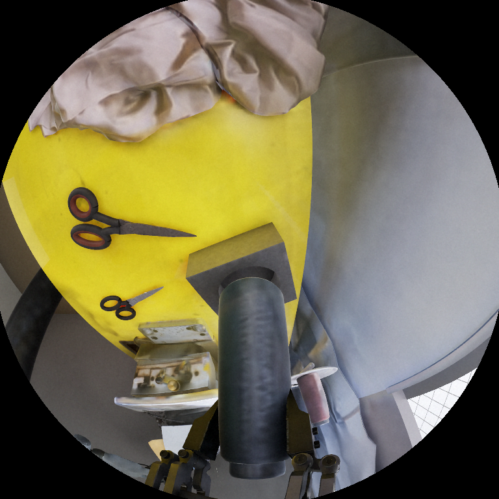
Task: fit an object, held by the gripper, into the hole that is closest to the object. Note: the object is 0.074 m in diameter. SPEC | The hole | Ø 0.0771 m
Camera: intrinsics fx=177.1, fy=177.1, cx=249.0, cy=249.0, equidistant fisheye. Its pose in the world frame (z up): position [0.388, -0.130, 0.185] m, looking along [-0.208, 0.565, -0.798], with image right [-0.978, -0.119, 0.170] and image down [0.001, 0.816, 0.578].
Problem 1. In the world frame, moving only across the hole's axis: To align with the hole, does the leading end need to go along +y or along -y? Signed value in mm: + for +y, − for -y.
-0.3

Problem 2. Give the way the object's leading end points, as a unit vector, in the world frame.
[-0.17, 0.12, -0.98]

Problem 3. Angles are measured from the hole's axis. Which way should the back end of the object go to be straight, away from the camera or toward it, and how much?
Away from the camera, 9.3 degrees.

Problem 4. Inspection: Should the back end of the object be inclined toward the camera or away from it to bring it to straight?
The back end should be inclined 9.3° away from the camera.

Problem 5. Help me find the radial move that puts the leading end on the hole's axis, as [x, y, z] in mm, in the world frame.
[-1.4, -0.3, 0.0]

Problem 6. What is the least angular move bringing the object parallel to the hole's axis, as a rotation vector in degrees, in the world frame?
[-7, -10, 0]

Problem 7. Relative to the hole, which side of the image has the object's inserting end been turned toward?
Right
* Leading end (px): (251, 300)
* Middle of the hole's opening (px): (250, 290)
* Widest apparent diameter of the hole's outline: 63 px
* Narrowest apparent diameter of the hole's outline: 41 px
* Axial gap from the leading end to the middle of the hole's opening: 16.1 mm
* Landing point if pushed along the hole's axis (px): (249, 290)
